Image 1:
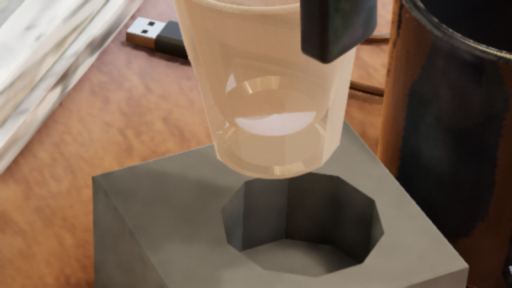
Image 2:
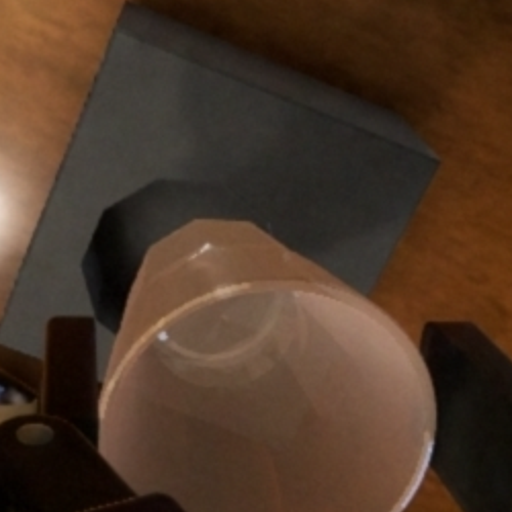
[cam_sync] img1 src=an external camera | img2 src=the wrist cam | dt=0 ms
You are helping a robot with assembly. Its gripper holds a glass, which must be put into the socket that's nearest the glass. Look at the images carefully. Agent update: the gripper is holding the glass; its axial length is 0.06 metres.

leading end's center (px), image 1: (275, 143)
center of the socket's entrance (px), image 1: (302, 221)
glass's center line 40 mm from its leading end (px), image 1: (270, 21)
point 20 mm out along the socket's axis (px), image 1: (306, 167)
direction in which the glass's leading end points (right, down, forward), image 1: [0.04, 0.81, 0.58]
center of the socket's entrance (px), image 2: (181, 273)
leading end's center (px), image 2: (213, 296)
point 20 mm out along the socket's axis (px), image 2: (182, 306)
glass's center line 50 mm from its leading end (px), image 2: (255, 410)
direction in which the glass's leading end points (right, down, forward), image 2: [-0.05, -0.35, 0.94]
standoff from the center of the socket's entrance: 2.9 cm
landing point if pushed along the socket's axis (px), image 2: (208, 248)
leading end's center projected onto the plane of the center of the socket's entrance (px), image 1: (271, 221)

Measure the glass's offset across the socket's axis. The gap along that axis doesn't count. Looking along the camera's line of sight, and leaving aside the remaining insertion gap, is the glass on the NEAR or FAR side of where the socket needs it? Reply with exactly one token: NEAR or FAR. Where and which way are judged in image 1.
NEAR

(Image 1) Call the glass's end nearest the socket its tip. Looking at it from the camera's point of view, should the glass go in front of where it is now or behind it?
behind

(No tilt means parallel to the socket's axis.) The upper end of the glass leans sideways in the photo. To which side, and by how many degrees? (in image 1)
Left, 5°

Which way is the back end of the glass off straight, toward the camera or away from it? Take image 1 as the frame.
Away from the camera, by 3°.

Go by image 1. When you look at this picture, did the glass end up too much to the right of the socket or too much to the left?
left

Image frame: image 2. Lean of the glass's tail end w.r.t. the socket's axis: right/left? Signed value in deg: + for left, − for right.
-6

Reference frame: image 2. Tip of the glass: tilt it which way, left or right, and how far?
6° to the right
